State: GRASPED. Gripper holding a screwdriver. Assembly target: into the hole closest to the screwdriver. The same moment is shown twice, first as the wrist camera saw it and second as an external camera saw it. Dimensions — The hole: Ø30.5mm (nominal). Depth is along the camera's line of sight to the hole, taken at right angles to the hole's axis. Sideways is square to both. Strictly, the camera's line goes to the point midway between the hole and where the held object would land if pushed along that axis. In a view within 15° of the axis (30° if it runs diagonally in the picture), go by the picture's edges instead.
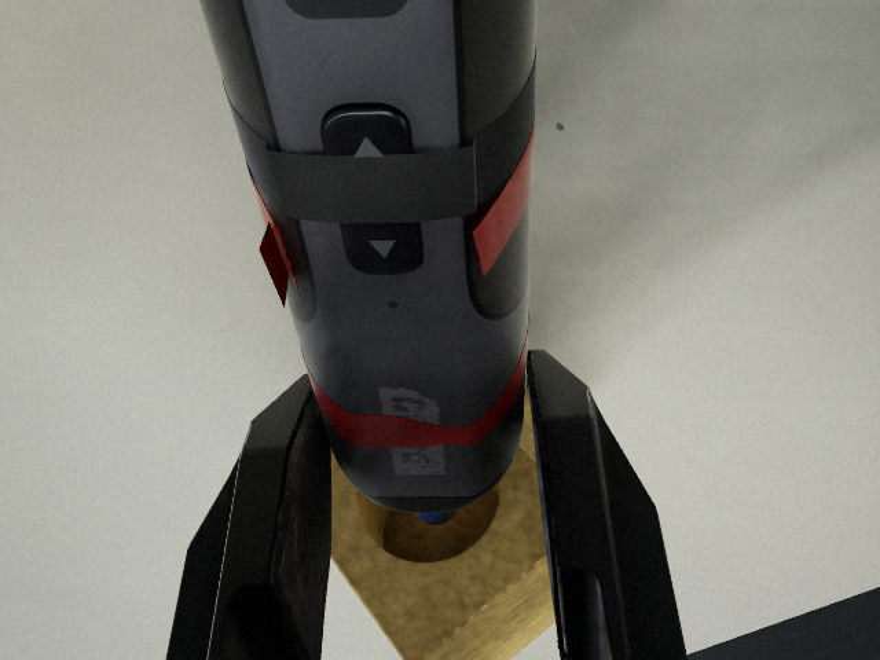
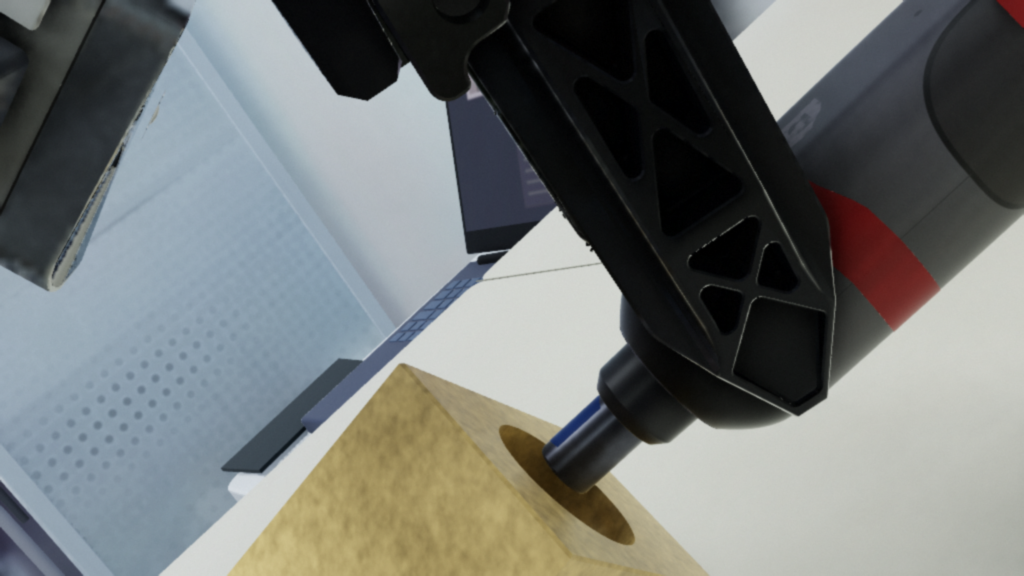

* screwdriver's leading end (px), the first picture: (435, 502)
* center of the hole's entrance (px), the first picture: (427, 491)
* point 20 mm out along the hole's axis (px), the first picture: (409, 454)
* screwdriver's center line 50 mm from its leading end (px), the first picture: (420, 371)
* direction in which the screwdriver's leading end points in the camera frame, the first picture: [0.05, 0.58, 0.82]
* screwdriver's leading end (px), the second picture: (562, 471)
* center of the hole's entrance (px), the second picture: (567, 483)
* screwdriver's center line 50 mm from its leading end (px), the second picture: (785, 269)
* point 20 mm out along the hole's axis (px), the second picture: (642, 395)
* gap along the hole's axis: 1.7 mm
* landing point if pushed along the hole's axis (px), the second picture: (556, 479)
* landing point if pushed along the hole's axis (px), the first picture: (436, 505)
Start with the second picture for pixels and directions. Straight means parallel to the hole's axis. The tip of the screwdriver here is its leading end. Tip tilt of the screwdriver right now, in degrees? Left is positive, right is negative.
+7°
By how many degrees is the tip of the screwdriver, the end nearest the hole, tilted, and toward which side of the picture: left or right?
7° to the left
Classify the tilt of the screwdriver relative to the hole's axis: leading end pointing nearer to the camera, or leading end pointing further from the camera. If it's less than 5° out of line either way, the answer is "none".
none
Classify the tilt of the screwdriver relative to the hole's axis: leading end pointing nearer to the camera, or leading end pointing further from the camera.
further
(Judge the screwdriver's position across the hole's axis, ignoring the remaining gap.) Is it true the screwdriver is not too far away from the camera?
Yes
